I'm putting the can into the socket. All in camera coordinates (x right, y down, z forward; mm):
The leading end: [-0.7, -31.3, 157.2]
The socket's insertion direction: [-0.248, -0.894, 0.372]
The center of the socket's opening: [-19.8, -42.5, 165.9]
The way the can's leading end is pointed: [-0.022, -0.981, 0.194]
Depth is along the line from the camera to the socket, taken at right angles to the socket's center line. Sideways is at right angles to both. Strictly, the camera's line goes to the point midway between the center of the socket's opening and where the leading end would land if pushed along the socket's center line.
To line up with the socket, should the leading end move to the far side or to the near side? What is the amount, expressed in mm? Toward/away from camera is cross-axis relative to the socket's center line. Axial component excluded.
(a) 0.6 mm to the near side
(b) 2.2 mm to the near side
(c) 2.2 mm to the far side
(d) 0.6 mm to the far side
c
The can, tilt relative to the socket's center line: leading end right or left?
right
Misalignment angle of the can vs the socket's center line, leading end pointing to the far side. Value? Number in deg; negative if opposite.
-10
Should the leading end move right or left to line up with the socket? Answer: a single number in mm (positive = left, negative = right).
15.4
